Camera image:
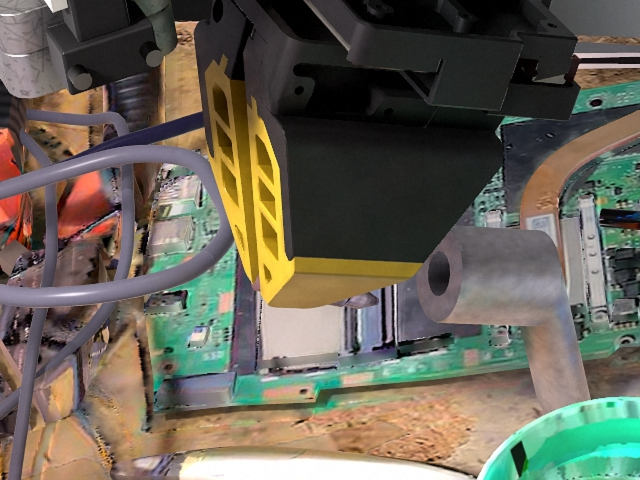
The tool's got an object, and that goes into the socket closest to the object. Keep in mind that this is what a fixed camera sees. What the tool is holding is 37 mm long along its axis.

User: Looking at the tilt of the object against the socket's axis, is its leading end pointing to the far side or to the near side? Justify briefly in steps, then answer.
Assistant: If it were straight, the object would be seen about 63° from end-on
It's seen about 56° from end-on
Its rear end leans 63 - 56 = 7° to the near side, so its leading end points to the far side
Final answer: far side

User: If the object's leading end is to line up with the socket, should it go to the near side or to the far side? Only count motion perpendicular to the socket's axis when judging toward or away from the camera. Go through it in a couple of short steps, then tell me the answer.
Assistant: Leading end at [376, 301], socket at [438, 273]
Gap along the axis ≈ 15.4 mm
Pushed straight in, it lands at [428, 303]
Its miss has a component of 8.8 px to the far side
Scale that way ≈ 1.82 px/mm
Offset = 8.8 / 1.82 = 4.8 mm
Final answer: near side

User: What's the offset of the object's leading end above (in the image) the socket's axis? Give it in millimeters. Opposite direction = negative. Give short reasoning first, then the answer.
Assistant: Leading end at [376, 301], socket at [438, 273]
Gap along the axis ≈ 15.4 mm
Pushed straight in, it lands at [428, 303]
Its miss has a component of 30.3 px toward the bottom of the picture
Scale that way ≈ 3.81 px/mm
Offset = 30.3 / 3.81 = 8.0 mm
Final answer: -8.0

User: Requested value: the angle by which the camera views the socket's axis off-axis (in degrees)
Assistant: 62

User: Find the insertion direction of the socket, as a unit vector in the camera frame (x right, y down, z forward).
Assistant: [0.90, 0.05, 0.43]

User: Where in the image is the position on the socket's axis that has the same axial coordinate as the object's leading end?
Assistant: [386, 271]
